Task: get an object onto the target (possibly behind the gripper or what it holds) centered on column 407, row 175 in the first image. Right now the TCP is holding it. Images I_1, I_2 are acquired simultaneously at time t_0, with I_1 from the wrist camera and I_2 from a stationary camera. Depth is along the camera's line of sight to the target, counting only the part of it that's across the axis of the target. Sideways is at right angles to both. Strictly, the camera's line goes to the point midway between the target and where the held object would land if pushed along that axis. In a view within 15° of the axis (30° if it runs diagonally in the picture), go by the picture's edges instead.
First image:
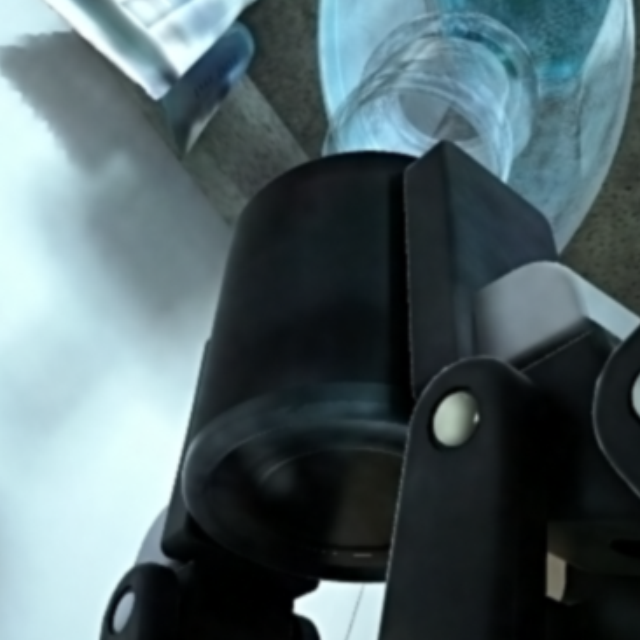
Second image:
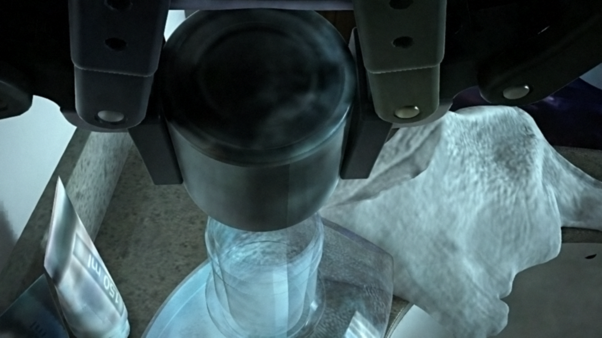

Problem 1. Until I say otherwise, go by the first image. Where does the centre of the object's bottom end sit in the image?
[366, 258]

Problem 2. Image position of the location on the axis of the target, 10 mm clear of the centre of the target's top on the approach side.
[395, 198]

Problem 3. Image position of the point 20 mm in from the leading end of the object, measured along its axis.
[361, 359]

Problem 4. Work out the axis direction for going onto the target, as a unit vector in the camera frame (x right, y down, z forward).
[0.29, -0.48, 0.83]

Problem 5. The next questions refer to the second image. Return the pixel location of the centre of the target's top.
[264, 221]

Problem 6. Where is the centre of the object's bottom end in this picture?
[261, 156]

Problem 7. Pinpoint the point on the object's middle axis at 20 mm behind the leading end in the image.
[259, 121]

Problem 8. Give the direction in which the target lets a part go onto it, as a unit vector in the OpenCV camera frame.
[-0.03, 0.66, 0.75]

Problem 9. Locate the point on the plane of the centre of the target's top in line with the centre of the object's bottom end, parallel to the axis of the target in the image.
[262, 223]

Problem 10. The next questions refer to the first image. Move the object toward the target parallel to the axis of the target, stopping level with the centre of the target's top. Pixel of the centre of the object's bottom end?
[407, 180]

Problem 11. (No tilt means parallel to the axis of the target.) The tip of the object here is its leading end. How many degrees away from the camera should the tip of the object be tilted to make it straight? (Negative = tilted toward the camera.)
6.7°

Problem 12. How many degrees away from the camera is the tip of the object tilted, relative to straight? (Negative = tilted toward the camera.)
-6.7°

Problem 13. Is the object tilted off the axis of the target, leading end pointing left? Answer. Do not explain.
Yes

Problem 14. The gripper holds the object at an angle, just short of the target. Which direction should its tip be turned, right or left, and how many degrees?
Right, 16.8 degrees

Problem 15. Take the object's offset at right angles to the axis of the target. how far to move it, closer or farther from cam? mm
closer, 1 mm

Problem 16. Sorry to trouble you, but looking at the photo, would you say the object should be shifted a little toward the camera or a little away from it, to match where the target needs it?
toward
